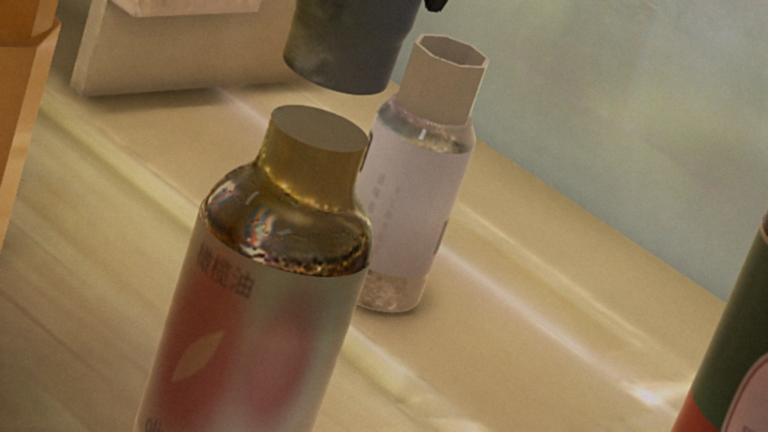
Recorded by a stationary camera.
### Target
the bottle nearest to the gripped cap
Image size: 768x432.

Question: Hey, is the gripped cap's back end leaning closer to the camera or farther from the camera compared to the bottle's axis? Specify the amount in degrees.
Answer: Closer, 2°
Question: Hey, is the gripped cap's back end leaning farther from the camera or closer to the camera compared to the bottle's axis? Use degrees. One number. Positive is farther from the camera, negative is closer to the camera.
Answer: -2
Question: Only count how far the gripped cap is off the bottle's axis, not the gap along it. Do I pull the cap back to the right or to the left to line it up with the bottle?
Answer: right
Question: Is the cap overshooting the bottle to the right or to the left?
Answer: left
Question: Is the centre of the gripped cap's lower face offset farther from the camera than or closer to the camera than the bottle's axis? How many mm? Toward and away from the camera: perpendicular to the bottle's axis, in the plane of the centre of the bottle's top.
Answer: Farther, 2.9 mm
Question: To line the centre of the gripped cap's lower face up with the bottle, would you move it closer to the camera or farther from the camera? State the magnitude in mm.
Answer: Closer, 2.9 mm
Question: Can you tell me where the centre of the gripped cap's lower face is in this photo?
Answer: (334, 70)
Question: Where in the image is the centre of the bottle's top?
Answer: (320, 128)
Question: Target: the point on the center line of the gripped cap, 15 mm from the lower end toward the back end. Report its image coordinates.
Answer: (352, 14)
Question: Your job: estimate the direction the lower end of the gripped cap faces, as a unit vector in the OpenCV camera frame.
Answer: [-0.29, 0.86, 0.43]
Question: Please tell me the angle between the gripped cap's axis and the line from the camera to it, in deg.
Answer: 68°
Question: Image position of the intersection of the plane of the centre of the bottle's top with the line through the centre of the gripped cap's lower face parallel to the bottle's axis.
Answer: (318, 122)
